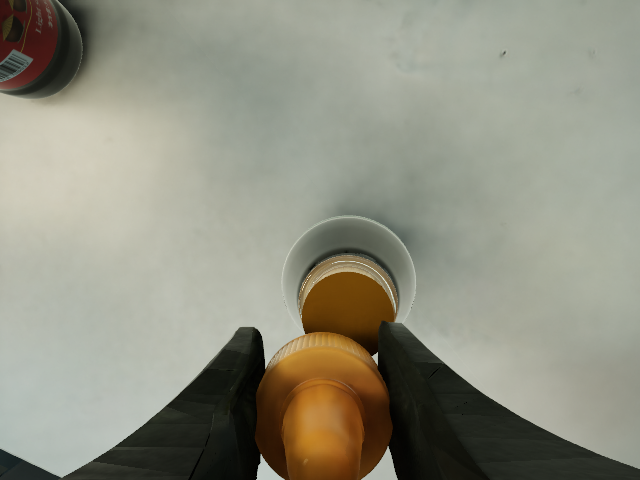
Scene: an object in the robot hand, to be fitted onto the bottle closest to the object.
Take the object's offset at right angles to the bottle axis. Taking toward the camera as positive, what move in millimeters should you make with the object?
17 mm

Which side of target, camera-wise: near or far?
Far.

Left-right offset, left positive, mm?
4 mm

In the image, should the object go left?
No

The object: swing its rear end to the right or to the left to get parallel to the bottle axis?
left

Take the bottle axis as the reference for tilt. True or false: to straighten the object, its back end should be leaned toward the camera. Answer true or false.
false

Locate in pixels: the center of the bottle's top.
(347, 317)

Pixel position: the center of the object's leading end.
(322, 394)

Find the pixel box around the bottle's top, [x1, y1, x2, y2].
[302, 272, 393, 362]

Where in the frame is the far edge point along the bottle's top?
(342, 363)

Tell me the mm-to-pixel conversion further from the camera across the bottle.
3.6

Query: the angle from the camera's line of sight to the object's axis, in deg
15

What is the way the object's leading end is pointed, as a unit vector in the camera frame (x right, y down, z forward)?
[0.00, 0.05, 1.00]

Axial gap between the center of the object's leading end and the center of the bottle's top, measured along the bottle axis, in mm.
Can't tell exactly when looking along the axis: about 2 to 16 mm. A look from the side would help.

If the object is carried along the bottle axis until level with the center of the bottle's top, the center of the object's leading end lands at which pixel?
(325, 376)

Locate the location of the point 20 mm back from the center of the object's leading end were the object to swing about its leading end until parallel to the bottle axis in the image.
(316, 430)

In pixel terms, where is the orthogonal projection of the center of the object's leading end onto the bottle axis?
(347, 328)
